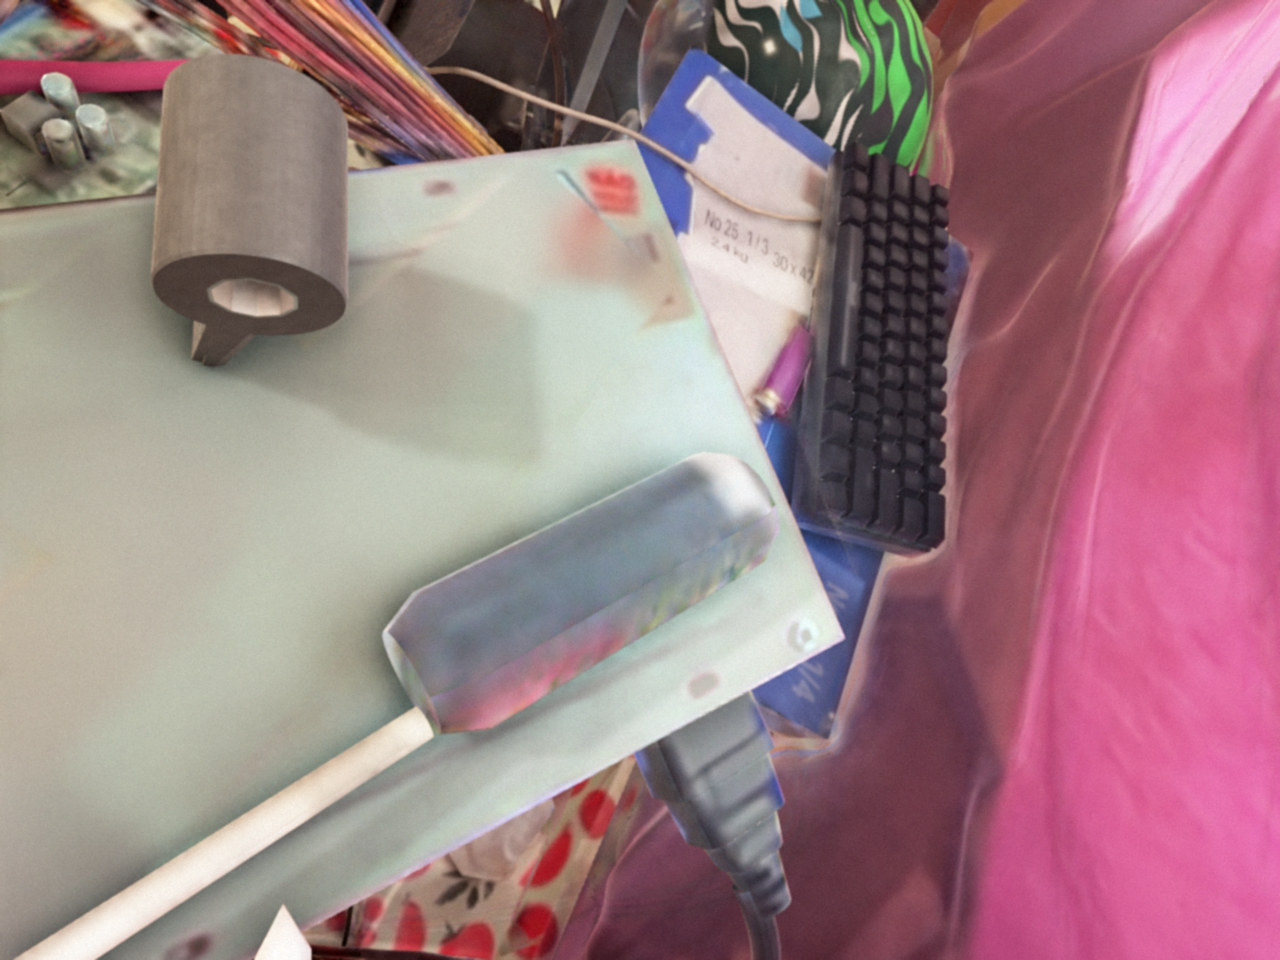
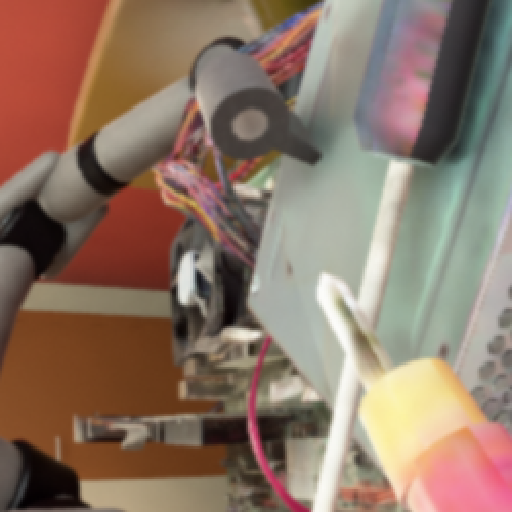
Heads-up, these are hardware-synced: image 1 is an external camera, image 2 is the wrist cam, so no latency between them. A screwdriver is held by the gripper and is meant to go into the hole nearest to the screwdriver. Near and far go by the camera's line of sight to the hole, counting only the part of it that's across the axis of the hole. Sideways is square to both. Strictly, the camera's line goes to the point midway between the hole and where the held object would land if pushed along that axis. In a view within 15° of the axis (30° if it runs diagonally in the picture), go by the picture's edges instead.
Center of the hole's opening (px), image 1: (253, 298)
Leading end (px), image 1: (283, 904)
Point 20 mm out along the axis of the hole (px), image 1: (248, 450)
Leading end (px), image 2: (322, 272)
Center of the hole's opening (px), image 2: (250, 124)
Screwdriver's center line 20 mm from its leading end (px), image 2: (366, 352)
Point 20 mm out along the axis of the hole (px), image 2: (267, 160)
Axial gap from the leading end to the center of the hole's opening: 69.7 mm
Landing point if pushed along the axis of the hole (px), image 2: (240, 106)
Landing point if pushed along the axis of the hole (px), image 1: (295, 287)
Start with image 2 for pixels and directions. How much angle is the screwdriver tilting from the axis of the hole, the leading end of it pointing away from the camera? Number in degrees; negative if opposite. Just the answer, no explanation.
-1
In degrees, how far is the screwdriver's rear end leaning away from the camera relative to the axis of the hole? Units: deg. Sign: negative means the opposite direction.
1
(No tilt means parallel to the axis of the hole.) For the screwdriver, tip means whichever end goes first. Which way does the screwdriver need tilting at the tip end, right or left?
Right
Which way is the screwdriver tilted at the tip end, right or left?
Left
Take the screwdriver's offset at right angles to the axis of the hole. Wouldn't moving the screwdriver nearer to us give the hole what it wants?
No
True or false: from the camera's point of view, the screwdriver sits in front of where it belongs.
True
